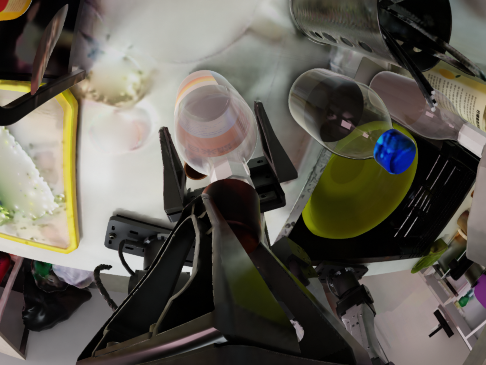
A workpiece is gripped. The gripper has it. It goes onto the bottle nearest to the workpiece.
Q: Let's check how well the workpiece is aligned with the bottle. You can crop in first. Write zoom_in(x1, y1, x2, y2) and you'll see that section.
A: zoom_in(160, 140, 260, 240)
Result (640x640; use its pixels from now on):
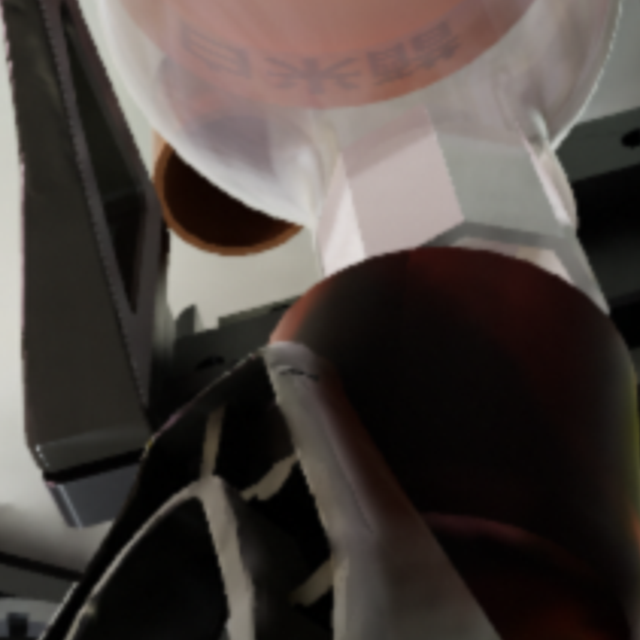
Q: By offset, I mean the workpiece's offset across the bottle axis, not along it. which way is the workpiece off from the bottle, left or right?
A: left
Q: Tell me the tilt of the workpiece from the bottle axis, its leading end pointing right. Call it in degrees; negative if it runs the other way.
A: 13
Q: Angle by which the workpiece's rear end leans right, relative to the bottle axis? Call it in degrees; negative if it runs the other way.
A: -13
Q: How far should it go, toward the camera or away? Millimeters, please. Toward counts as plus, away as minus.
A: -6.5 mm
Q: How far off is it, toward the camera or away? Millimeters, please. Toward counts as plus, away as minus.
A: +6.5 mm
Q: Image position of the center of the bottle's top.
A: (477, 334)
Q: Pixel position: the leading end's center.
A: (448, 397)
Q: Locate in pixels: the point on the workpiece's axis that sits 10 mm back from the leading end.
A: (442, 494)
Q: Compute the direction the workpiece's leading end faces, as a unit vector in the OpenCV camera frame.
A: [0.00, -0.61, 0.79]
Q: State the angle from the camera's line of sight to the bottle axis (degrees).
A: 38
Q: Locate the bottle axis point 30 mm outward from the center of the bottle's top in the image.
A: (559, 588)
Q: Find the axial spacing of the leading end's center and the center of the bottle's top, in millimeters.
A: 14.6
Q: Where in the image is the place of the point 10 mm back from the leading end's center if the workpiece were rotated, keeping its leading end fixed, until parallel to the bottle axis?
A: (473, 486)
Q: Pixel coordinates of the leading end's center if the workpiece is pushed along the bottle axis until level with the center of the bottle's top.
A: (416, 285)
